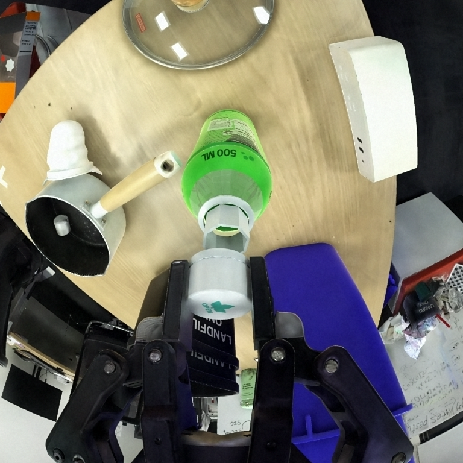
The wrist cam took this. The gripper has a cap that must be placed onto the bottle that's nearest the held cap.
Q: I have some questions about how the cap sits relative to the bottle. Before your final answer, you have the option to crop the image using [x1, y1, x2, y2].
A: [170, 180, 300, 310]
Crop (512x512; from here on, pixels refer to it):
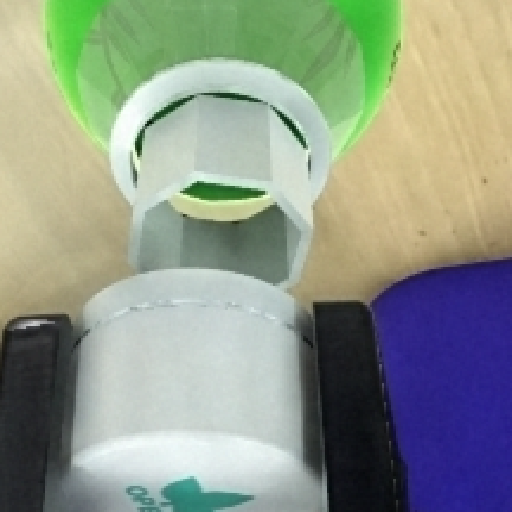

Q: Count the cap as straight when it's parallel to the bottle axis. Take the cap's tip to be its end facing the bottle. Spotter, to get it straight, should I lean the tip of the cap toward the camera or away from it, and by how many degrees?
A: Away from the camera, 7°

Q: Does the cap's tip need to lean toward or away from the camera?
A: It needs to lean away from the camera.

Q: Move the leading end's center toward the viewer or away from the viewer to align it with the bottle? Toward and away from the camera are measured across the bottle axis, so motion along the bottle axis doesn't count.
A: Toward

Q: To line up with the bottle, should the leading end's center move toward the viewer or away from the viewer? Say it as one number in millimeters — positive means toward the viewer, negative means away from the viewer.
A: 3.4

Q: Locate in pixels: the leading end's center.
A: (195, 344)

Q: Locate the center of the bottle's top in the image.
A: (218, 246)

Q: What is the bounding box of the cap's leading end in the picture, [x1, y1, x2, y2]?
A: [72, 266, 319, 406]

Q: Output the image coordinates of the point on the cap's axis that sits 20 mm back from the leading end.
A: (192, 496)

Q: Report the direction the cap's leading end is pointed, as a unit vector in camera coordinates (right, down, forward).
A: [-0.01, -0.73, 0.68]

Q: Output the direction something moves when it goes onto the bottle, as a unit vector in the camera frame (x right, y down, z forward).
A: [0.00, -0.64, 0.77]

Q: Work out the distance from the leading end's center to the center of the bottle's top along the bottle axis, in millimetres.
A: 13.9 mm

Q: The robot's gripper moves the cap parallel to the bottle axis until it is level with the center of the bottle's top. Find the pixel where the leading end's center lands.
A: (199, 264)
